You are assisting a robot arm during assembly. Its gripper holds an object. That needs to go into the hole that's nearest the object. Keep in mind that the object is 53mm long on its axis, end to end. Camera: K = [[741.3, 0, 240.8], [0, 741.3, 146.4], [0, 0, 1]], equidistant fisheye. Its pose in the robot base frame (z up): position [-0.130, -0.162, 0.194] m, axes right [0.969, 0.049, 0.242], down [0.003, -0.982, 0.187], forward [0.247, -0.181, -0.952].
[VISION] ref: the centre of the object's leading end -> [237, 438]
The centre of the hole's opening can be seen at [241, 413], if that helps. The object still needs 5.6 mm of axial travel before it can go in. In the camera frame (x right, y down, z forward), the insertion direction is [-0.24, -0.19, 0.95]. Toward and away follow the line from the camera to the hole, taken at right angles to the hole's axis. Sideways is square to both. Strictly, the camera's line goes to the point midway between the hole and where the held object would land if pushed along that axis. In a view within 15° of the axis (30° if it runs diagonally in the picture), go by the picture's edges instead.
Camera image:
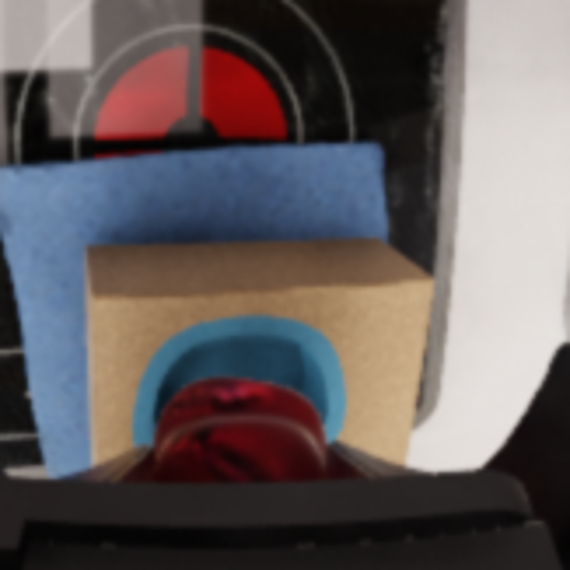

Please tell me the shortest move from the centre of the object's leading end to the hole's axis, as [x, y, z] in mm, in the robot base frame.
[2.2, 3.2, 0.0]
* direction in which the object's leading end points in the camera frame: [-0.01, -0.29, 0.96]
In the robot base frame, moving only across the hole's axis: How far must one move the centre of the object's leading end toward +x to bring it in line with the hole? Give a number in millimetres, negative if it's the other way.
2
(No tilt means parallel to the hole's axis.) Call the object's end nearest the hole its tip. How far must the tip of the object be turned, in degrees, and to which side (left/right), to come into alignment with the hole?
15 degrees, left
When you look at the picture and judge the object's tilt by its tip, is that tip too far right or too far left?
The tip is too far right.
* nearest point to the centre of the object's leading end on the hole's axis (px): [247, 425]
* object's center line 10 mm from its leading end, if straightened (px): [248, 461]
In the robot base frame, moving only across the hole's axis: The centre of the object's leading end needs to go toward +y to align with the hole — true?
yes
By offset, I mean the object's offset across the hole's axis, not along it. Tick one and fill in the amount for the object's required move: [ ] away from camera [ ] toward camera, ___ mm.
Toward camera, 2 mm
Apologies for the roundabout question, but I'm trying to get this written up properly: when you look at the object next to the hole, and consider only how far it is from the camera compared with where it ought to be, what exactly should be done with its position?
Move it closer to the camera
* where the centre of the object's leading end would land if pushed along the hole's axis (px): [231, 425]
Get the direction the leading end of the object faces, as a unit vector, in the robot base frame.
[0.23, 0.11, -0.97]
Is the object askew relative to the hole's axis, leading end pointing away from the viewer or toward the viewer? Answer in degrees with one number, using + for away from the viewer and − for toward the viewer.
-1
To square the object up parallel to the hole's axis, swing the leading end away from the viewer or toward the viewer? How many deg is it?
1° away
